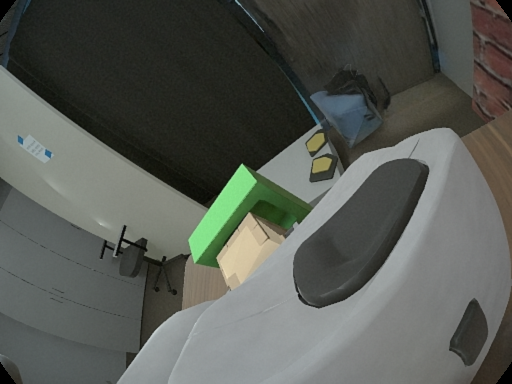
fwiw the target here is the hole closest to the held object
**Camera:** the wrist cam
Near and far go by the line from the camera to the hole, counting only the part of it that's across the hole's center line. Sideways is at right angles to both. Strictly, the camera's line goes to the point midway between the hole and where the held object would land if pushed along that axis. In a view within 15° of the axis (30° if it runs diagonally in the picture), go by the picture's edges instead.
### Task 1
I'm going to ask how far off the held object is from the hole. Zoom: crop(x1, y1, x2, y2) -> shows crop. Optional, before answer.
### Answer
crop(140, 160, 310, 330)
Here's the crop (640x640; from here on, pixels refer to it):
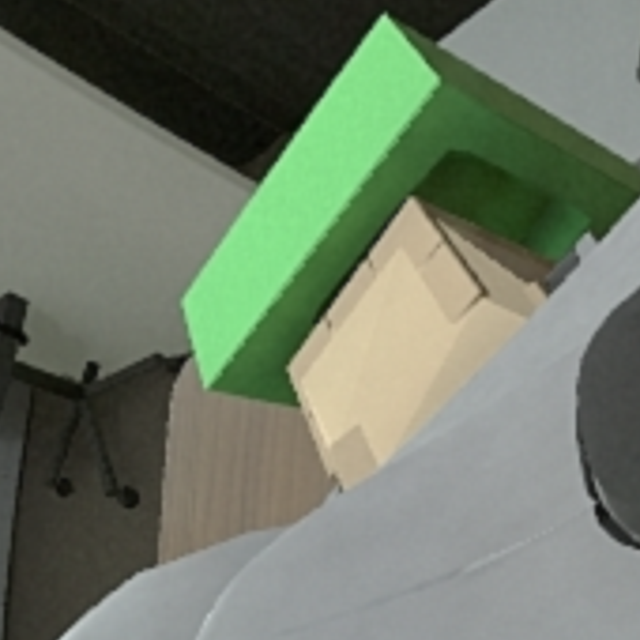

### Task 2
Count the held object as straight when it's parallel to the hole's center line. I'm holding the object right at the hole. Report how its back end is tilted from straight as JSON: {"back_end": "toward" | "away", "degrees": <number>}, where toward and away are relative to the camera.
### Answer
{"back_end": "toward", "degrees": 6}

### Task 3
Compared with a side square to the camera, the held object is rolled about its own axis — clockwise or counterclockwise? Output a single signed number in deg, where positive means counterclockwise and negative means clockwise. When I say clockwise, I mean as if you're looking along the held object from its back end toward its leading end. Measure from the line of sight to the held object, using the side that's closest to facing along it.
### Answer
29

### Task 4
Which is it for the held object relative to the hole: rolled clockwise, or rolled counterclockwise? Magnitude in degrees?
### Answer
0 degrees

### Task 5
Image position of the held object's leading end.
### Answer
(430, 316)

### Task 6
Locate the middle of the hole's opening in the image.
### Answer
(458, 269)

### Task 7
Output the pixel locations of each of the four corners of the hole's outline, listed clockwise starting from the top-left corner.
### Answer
(448, 141), (597, 216), (466, 365), (304, 325)

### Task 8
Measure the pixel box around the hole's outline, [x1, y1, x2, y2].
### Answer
[304, 141, 597, 365]

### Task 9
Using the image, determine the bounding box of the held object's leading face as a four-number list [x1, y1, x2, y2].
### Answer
[285, 193, 564, 409]

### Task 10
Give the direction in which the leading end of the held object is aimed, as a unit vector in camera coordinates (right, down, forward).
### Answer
[-0.38, -0.44, 0.81]

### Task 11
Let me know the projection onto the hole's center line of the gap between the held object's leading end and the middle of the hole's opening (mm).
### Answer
7.7

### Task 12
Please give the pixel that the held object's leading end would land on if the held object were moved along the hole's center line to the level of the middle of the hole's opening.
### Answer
(418, 295)

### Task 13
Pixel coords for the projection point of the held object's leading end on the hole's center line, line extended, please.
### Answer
(471, 289)
